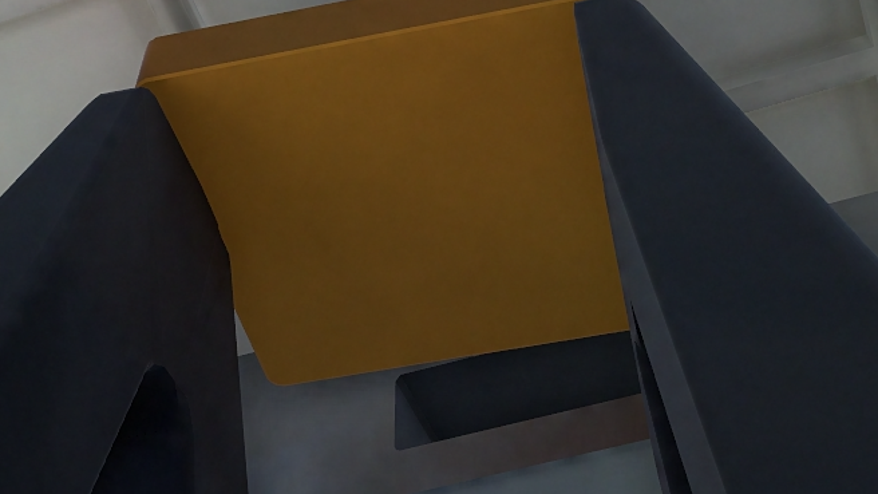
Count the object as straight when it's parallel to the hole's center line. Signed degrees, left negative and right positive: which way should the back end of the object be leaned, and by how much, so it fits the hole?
-7°
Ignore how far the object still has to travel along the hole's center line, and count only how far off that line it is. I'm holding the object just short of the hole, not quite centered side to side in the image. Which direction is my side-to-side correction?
Rightward.
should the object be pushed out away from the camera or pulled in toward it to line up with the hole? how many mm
pulled in toward the camera, 3 mm
